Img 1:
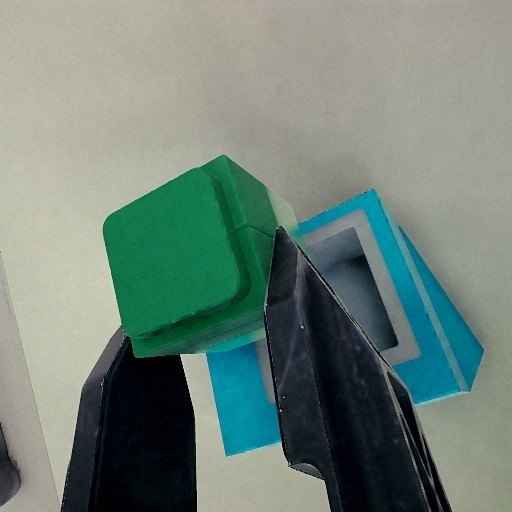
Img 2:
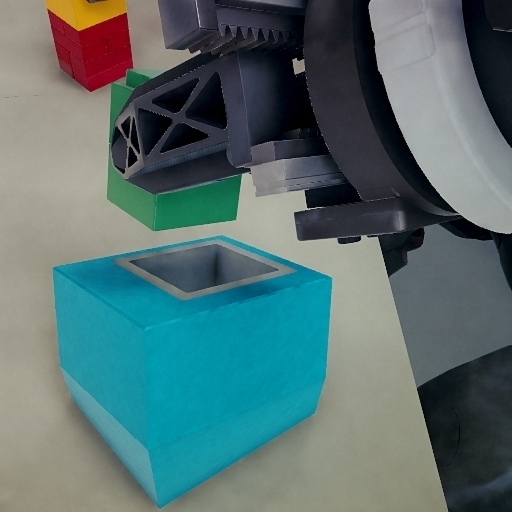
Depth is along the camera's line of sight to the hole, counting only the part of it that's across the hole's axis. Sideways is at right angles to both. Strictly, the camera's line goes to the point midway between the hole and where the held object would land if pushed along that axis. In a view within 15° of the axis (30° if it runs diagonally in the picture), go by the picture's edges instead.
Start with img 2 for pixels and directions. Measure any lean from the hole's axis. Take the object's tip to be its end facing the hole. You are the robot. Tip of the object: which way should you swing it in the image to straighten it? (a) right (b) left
a
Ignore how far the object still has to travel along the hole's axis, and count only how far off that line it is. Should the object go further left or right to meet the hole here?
right
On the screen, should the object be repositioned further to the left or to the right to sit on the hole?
It should be repositioned further to the right.
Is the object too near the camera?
No
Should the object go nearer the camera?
Yes
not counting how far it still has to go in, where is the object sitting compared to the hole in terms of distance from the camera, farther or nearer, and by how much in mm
farther, 2.0 mm
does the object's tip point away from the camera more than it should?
yes
